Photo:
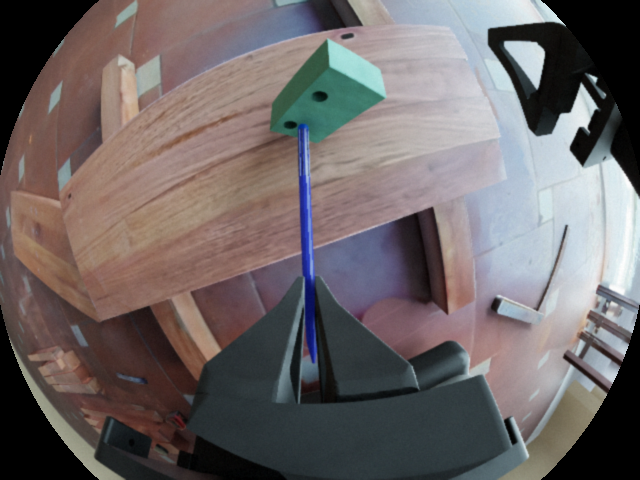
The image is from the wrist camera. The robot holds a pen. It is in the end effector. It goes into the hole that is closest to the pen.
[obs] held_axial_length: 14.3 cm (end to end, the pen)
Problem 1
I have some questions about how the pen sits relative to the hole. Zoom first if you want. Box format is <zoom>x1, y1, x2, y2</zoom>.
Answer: <zoom>260, 80, 360, 180</zoom>
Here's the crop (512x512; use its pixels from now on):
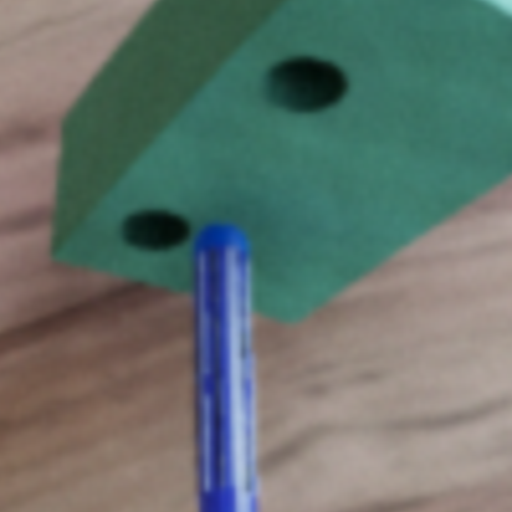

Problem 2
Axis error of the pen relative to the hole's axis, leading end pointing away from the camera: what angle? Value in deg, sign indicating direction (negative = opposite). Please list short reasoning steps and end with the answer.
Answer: If it were straight, the pen would be seen about 56° from end-on
It's seen about 54° from end-on
Its back end leans 56 - 54 = 2° towards the camera, so its leading end points away from the camera
=> +2

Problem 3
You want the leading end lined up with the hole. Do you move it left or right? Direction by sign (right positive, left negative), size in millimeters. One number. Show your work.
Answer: Leading end at (219, 234), hole at (154, 231)
Gap along the axis ≈ 2.6 mm
Pushed straight in, it lands at (220, 218)
Its miss has a component of 65.4 px right
Scale that way ≈ 7.93 px/mm
Offset = 65.4 / 7.93 = 8.2 mm
=> -8.2

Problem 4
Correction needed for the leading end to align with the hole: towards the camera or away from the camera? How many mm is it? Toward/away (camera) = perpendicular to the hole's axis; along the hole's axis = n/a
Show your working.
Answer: Leading end at (219, 234), hole at (154, 231)
Gap along the axis ≈ 2.6 mm
Pushed straight in, it lands at (220, 218)
Its miss has a component of 13.4 px towards the camera
Scale that way ≈ 4.29 px/mm
Offset = 13.4 / 4.29 = 3.1 mm
=> 3.1 mm away
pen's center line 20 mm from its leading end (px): (223, 369)
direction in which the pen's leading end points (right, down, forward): [-0.05, -0.99, 0.12]
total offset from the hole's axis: 8.8 mm
